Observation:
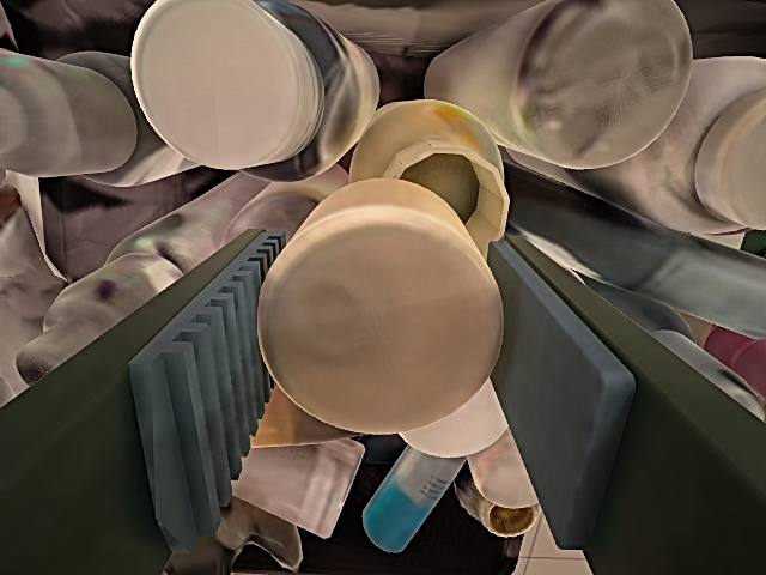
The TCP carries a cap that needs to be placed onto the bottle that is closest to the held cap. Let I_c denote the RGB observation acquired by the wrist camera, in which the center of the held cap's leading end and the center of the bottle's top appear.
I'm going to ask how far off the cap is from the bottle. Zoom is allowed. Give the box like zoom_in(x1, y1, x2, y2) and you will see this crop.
zoom_in(240, 60, 630, 450)
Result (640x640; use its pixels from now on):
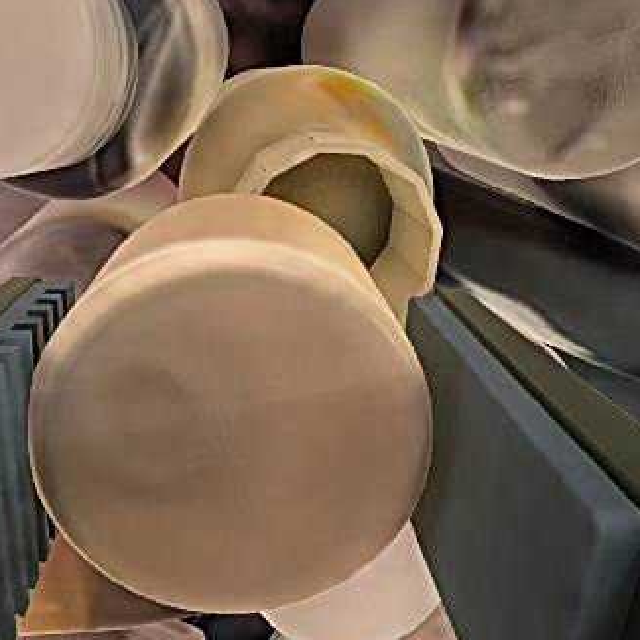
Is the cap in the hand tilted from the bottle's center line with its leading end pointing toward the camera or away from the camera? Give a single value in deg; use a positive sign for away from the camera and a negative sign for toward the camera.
1
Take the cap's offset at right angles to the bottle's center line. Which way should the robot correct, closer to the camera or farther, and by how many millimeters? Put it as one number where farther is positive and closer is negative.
-2.0 mm
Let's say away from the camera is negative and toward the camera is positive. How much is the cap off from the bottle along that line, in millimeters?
-2.0 mm
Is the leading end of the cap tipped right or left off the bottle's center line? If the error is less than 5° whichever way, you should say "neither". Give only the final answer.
neither
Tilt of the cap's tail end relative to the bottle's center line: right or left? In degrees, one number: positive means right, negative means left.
-1
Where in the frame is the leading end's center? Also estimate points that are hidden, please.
[235, 342]
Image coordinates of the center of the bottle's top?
[335, 252]
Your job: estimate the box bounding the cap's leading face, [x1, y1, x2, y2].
[89, 193, 382, 470]
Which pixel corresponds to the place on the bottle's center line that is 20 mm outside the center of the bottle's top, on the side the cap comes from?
[358, 286]
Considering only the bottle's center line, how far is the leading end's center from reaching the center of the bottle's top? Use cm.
2.09 cm
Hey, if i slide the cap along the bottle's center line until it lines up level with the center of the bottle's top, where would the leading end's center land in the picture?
[233, 298]
